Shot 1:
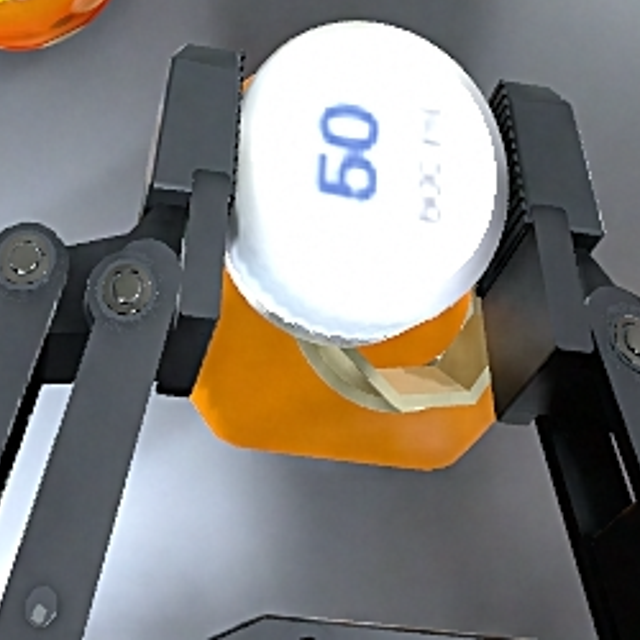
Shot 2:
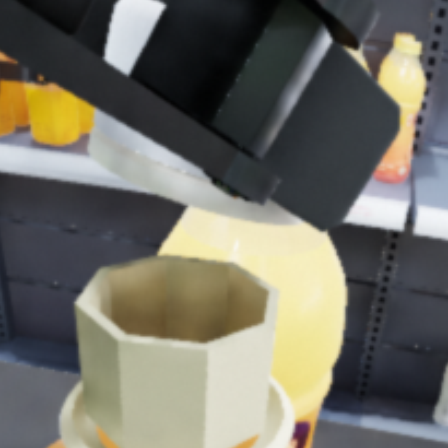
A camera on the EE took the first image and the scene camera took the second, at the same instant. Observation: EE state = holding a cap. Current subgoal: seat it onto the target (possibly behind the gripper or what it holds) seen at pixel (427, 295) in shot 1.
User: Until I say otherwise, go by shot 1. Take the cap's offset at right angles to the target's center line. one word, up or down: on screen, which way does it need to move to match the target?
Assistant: down

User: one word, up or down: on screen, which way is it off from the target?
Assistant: up

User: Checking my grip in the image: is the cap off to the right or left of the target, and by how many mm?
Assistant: Left, 13 mm

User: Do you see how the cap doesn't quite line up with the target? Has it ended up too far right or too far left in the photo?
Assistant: It's ended up too far left.

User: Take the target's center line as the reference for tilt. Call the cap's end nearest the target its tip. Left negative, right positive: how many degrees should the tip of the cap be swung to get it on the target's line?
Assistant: 3°

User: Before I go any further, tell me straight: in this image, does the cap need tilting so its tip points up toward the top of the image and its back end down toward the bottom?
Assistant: Yes

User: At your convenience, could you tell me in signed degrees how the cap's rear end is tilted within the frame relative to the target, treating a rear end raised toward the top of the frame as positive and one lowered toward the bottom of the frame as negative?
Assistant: +14°
